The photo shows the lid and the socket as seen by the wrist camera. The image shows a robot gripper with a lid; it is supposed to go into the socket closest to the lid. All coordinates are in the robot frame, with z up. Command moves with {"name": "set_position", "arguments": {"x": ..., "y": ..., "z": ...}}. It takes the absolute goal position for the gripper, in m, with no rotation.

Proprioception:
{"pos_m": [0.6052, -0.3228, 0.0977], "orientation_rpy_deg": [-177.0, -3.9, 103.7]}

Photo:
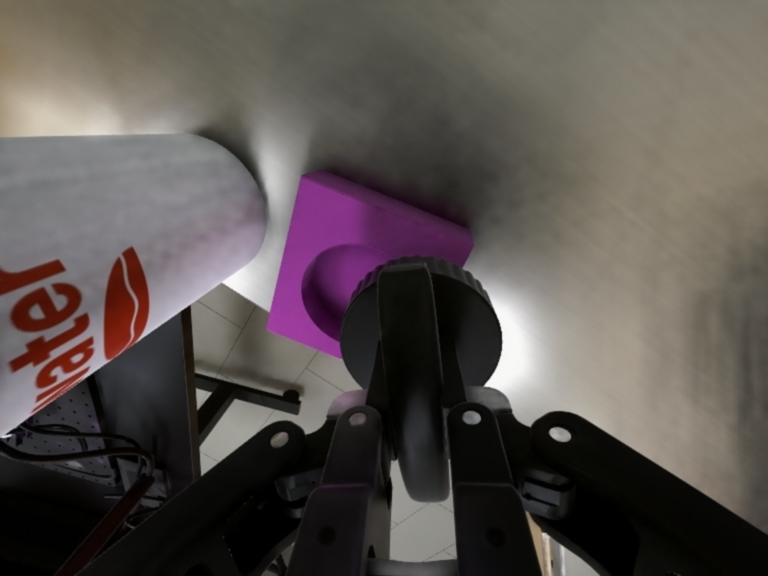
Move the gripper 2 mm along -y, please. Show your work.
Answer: Now at [0.6052, -0.3228, 0.0977]
Move by [0.0000, -0.0020, 0.0000]
x: 0.6052 + 0.0000 = 0.6052
y: -0.3228 - 0.0020 = -0.3248
z: 0.0977 + 0.0000 = 0.0977
=> {"name": "set_position", "arguments": {"x": 0.6052, "y": -0.3248, "z": 0.0977}}
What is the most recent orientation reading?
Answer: [-177.0, -3.9, 103.7]
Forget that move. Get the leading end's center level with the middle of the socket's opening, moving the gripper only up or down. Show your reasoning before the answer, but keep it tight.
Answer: Now at [0.6052, -0.3228, 0.0977]
Move by [0.0000, 0.0000, -0.0351]
x: 0.6052 + 0.0000 = 0.6052
y: -0.3228 + 0.0000 = -0.3228
z: 0.0977 - 0.0351 = 0.0626
=> {"name": "set_position", "arguments": {"x": 0.6052, "y": -0.3228, "z": 0.0626}}
